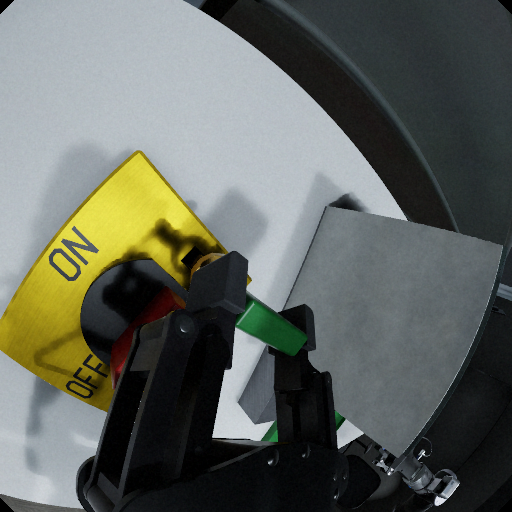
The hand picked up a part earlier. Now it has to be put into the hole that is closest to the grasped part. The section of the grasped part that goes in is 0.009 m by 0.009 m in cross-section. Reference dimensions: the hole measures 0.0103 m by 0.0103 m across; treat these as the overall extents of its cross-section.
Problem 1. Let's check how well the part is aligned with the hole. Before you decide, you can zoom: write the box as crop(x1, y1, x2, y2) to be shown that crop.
crop(160, 220, 260, 320)
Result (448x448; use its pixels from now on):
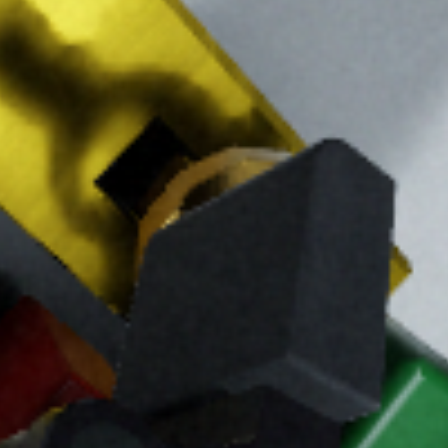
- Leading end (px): [174, 194]
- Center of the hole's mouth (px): [154, 178]
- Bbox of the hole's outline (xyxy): [97, 120, 209, 235]
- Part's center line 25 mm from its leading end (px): [248, 263]
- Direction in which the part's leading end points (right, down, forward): [-0.52, -0.27, 0.81]
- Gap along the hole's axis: 0.8 mm
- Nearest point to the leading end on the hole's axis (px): [156, 180]
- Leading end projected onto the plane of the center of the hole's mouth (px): [172, 192]
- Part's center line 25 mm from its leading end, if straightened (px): [251, 260]
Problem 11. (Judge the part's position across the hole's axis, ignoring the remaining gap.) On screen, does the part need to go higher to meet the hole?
Yes
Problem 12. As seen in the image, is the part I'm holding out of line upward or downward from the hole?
downward
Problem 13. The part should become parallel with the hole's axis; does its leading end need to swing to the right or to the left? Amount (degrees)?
1° left
